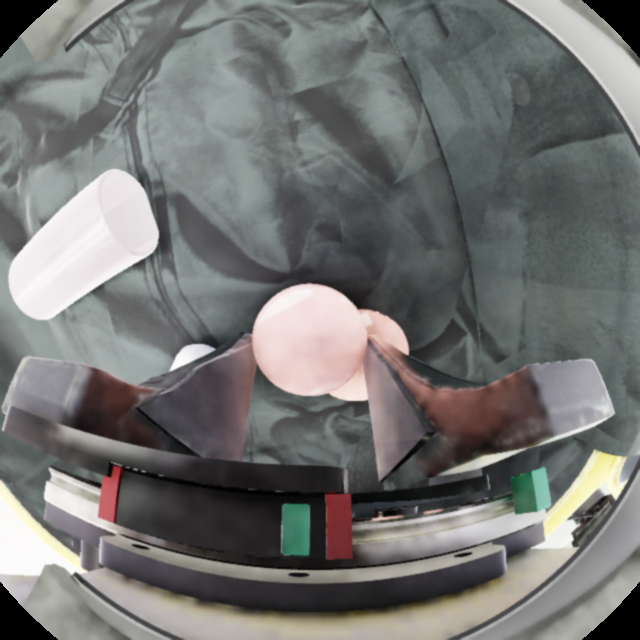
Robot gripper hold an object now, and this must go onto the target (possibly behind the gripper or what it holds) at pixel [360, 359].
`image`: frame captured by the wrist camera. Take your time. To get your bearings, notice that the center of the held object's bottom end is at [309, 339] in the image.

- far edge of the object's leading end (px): [321, 389]
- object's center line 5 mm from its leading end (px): [309, 342]
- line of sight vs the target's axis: 28°
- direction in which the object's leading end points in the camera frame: [-0.04, -0.20, 0.98]
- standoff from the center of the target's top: 0.79 cm
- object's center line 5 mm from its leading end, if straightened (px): [309, 343]
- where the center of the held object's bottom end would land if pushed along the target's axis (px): [309, 334]
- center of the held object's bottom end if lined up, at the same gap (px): [363, 366]
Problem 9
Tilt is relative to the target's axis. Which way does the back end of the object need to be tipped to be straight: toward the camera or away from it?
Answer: The back end needs to be tipped away from the camera.
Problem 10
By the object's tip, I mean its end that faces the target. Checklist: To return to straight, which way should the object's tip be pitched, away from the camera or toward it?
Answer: The tip should be pitched 6° toward the camera.
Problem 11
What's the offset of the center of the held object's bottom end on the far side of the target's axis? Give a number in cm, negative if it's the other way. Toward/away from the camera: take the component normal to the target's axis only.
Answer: -2.12
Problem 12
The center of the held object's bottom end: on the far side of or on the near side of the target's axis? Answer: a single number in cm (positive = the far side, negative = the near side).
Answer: -2.12
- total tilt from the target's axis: 6°
